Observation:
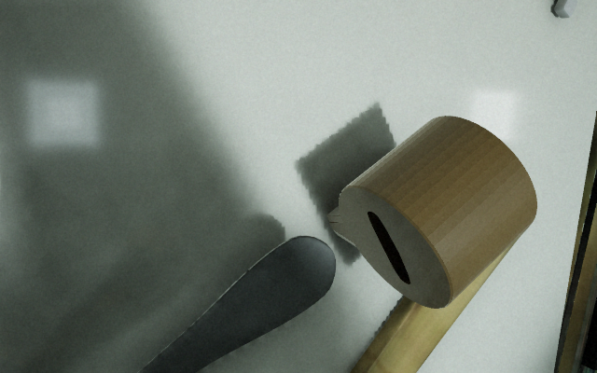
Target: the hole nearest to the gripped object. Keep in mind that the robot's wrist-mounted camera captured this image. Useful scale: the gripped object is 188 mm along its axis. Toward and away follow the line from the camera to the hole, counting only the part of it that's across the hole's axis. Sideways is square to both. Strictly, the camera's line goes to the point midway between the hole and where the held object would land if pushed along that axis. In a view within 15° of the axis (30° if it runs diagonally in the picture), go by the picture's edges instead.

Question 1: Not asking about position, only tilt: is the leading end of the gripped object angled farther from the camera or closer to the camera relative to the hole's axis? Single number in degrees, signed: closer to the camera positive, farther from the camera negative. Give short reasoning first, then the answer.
If it were straight, the gripped object would be seen about 72° from end-on
It's seen about 78° from end-on
Its back end leans 78 - 72 = 6° farther from the camera, so its leading end points closer to the camera
Answer: 6
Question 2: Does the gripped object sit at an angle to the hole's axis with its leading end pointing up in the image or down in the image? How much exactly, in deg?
down, 4°
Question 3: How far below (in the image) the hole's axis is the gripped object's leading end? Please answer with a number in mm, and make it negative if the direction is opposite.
-10.5
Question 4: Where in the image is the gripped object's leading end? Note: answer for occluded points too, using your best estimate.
(331, 250)
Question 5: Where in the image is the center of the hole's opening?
(390, 249)
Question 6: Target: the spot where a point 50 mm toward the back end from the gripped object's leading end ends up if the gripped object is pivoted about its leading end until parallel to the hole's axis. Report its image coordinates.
(190, 368)
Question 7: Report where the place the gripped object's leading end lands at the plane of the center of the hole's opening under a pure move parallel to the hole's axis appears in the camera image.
(365, 222)
